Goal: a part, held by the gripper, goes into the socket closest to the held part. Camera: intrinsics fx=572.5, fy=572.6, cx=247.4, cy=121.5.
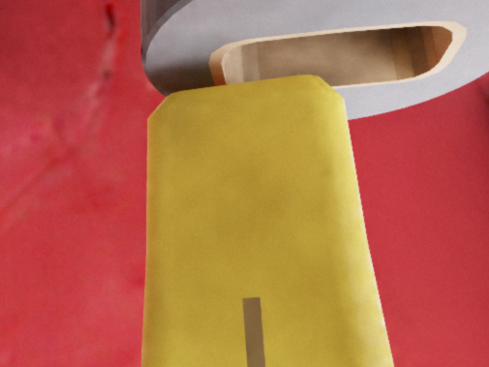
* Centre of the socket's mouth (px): (333, 62)
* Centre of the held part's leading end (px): (246, 94)
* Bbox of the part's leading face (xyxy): [158, 71, 331, 113]
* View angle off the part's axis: 70.5°
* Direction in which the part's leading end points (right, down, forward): [-0.07, -0.95, 0.29]
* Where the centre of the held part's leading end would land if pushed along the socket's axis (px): (244, 72)
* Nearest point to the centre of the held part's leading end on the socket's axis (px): (337, 84)
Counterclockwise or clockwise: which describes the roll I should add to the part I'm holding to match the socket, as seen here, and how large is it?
Clockwise, 6.9°.
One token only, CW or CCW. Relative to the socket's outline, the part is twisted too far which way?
CCW
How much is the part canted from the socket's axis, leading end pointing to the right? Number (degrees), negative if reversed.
0.7
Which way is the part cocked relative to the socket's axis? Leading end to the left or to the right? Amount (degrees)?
Right, 0.7°
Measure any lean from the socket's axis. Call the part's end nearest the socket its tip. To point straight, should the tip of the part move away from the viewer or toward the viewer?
away
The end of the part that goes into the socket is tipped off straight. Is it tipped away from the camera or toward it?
toward
